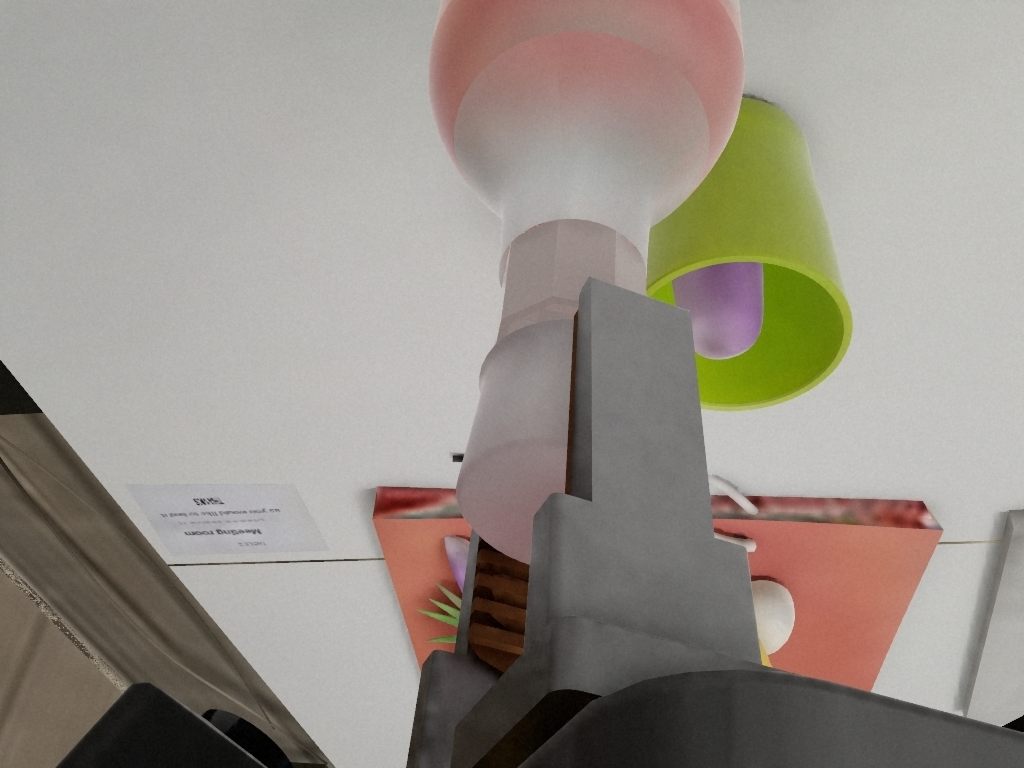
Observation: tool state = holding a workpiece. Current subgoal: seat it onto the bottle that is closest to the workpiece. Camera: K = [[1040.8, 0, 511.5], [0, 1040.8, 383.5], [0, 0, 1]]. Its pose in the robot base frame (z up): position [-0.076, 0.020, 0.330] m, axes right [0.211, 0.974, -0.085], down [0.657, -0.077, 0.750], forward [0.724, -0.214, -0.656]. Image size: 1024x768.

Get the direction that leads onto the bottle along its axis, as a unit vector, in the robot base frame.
[0.00, 0.00, -1.00]
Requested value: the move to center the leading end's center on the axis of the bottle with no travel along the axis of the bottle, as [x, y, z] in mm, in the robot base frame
[-0.6, -2.4, 0.0]
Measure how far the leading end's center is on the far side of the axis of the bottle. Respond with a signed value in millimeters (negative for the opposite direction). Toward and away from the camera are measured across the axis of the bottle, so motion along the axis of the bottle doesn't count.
0.1
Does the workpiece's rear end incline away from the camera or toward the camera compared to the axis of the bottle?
toward
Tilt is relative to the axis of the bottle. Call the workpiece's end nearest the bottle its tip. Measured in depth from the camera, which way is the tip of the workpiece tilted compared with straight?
Away from the camera
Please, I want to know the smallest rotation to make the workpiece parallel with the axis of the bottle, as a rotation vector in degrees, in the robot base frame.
[-5, 3, 0]
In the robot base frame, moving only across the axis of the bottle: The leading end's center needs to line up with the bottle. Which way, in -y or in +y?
-y
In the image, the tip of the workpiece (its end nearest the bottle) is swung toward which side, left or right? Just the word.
right
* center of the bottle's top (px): (567, 352)
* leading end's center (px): (581, 396)
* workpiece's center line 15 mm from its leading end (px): (567, 473)
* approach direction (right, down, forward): [0.08, -0.75, 0.66]
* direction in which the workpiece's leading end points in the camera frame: [0.17, -0.71, 0.68]
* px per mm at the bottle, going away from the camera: 4.3
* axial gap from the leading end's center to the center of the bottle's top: 9.0 mm
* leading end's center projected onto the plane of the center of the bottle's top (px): (583, 353)
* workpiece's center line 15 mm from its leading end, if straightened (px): (576, 476)
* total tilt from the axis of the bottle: 6°
